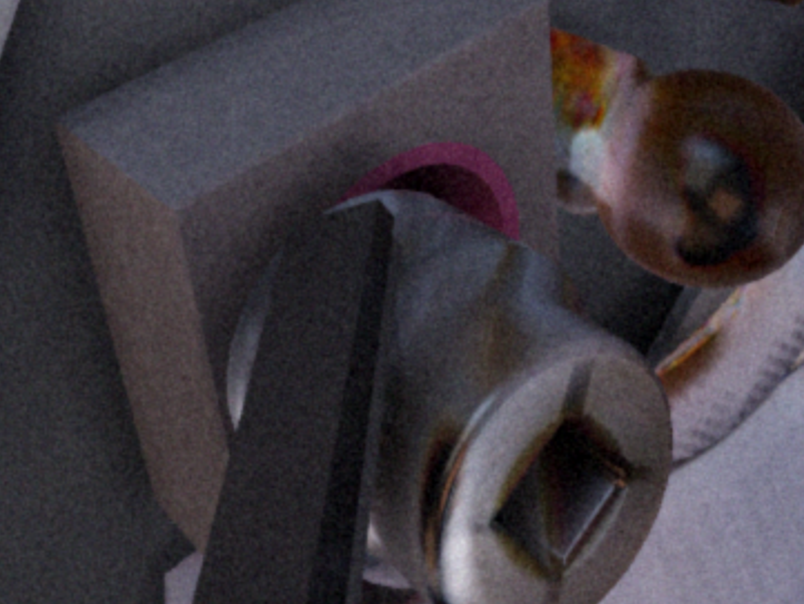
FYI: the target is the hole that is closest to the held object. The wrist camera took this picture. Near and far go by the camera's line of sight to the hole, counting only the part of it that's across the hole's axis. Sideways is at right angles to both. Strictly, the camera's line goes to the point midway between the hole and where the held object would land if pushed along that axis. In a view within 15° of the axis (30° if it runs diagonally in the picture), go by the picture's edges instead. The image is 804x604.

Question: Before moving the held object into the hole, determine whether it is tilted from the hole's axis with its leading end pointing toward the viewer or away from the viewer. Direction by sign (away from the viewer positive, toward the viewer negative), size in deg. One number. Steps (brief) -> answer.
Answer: If it were straight, the held object would be seen about 54° from end-on
It's seen about 43° from end-on
Its rear end leans 54 - 43 = 11° toward the viewer, so its leading end points away from the viewer
So: 11
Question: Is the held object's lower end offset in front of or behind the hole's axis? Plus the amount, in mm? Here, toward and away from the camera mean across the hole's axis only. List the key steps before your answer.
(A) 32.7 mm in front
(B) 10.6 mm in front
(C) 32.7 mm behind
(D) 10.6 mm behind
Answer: Leading end at [365, 339], hole at [402, 305]
Gap along the axis ≈ 5.5 mm
Pushed straight in, it lands at [339, 319]
Its miss has a component of 45.4 px toward the viewer
Scale that way ≈ 4.27 px/mm
Offset = 45.4 / 4.27 = 10.6 mm
So: B
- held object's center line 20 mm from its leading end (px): [457, 413]
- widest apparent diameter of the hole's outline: 308 px
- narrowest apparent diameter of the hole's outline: 181 px
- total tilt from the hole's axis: 11°
